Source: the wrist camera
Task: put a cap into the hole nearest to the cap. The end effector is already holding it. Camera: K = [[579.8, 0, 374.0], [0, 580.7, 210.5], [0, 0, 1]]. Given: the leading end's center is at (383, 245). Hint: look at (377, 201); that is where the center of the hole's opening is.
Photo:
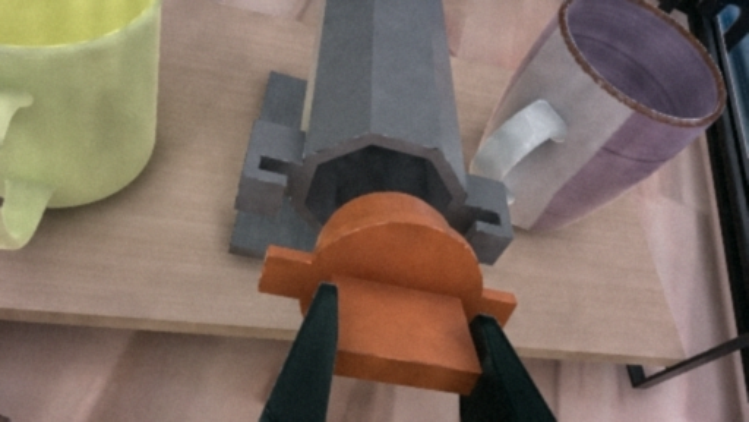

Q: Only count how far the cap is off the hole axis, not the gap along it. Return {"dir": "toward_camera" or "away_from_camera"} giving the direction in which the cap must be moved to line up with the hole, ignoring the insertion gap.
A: {"dir": "toward_camera"}
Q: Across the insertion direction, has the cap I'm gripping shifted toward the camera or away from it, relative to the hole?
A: It has shifted away from the camera.
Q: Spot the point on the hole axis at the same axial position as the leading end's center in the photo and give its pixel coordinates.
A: (377, 234)
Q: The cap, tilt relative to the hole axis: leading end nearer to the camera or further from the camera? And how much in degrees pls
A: Further, 14°
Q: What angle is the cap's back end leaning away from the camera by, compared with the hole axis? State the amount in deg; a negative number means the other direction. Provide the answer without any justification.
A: -14
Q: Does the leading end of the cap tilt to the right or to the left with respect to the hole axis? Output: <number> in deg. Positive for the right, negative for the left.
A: -5
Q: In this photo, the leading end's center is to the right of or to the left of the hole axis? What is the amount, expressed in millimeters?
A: Right, 1.8 mm
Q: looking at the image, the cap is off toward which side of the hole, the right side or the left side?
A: the right side
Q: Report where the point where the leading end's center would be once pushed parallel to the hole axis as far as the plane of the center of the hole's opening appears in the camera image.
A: (383, 212)
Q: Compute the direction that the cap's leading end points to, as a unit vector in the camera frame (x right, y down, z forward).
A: [-0.08, -0.55, 0.83]
